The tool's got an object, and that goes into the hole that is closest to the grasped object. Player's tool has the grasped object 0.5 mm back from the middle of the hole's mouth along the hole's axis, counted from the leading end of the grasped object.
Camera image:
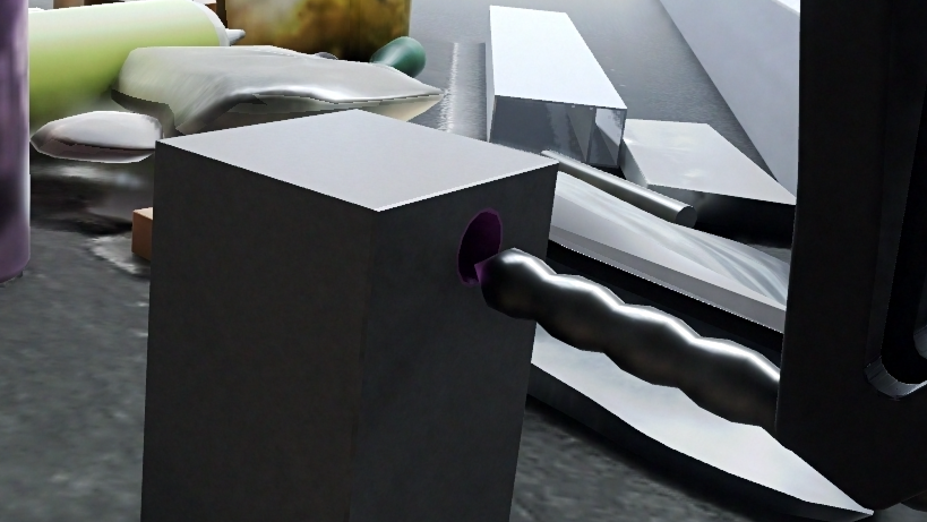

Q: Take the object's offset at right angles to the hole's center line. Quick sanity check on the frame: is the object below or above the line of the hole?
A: Below
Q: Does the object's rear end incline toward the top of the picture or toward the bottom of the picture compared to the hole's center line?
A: down
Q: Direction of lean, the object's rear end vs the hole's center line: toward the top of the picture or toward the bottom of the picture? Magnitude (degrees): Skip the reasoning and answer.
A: down, 5°
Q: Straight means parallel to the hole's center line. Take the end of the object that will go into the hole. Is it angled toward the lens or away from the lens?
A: Away from the lens
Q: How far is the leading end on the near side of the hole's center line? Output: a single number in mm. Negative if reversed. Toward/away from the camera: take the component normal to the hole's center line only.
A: +1
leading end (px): (474, 264)
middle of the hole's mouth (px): (480, 247)
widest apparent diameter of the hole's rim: 76 px
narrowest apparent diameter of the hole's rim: 37 px
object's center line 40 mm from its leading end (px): (703, 368)
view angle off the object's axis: 57°
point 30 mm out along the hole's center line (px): (655, 303)
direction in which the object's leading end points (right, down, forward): [-0.72, -0.31, 0.62]
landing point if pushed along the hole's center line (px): (471, 264)
